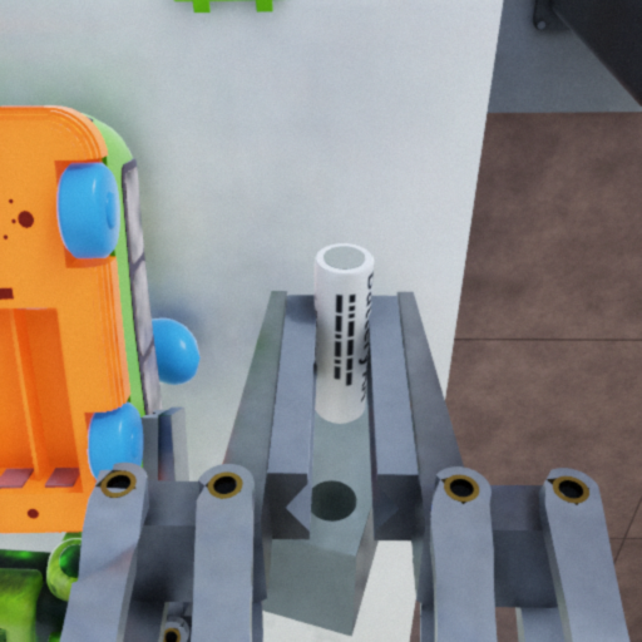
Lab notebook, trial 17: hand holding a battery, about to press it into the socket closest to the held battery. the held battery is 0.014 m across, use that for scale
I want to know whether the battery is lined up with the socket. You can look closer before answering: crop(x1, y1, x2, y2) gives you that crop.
crop(200, 210, 550, 560)
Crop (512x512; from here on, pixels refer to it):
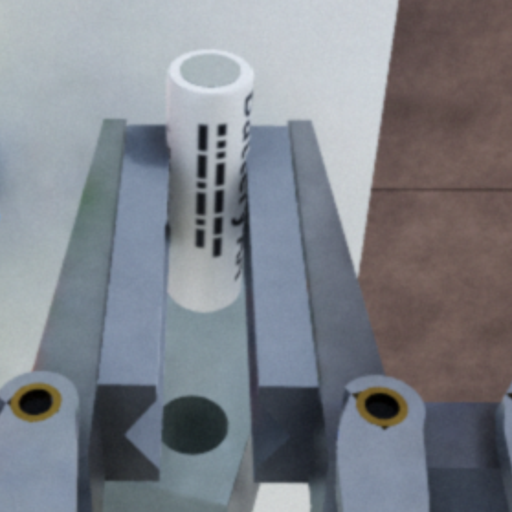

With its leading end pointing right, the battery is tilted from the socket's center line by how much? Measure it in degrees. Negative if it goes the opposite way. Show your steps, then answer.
Leading end at (203, 292)
50 mm back along its center line: (210, 70)
If it were straight, that would be at (209, 71)
The difference has a component of 1.3 px right
At about 6.21 px/mm, that's 1.3 / 6.21 = 0.2 mm
Its back end leans asin(0.2 / 50) = 0° that way
Answer: 0

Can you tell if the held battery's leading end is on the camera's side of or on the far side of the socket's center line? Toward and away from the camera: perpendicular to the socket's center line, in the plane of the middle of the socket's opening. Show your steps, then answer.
Leading end at (203, 292), socket at (192, 424)
Gap along the axis ≈ 33.9 mm
Pushed straight in, it lands at (200, 406)
Its miss has a component of 18.4 px away from the camera
Scale that way ≈ 3.84 px/mm
Offset = 18.4 / 3.84 = 4.8 mm
Answer: Far side

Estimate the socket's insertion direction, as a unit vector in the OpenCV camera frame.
[0.00, 0.79, 0.61]

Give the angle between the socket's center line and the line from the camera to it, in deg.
38 degrees

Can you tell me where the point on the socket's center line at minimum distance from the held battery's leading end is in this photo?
(194, 309)

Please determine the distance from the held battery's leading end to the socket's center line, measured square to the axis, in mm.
5.1 mm
